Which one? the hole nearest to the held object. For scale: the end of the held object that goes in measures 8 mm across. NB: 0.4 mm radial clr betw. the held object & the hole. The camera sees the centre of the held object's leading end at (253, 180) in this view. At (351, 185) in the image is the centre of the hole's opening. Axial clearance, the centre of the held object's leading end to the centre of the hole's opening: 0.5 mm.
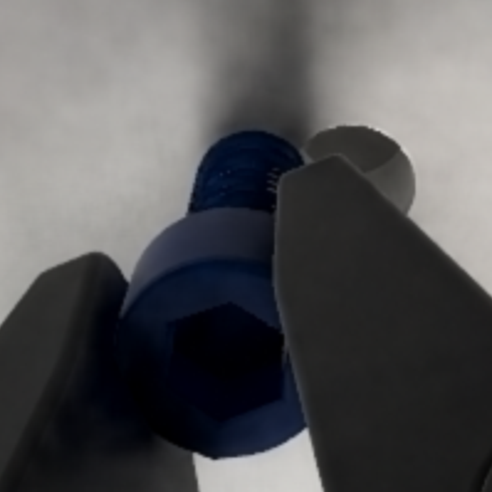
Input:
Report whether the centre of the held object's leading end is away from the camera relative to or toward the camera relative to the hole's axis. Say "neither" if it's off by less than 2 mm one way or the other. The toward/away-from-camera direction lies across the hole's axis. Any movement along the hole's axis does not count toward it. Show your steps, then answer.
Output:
Leading end at (253, 180), hole at (351, 185)
Gap along the axis ≈ 0.5 mm
Pushed straight in, it lands at (253, 177)
Its miss has a component of 0.6 px toward the camera
Scale that way ≈ 13.01 px/mm
Offset = 0.6 / 13.01 = 0.0 mm
Answer: neither

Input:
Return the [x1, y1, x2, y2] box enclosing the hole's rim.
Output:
[289, 126, 413, 243]

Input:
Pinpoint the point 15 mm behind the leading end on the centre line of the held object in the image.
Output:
(239, 265)

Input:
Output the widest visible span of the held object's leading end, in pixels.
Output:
114

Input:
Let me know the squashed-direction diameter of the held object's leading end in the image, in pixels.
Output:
105

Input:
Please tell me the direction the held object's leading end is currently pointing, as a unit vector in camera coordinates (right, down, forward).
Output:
[0.00, -0.34, 0.94]

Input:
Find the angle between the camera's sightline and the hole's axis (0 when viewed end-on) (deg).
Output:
21

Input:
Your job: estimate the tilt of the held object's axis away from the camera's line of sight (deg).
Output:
21
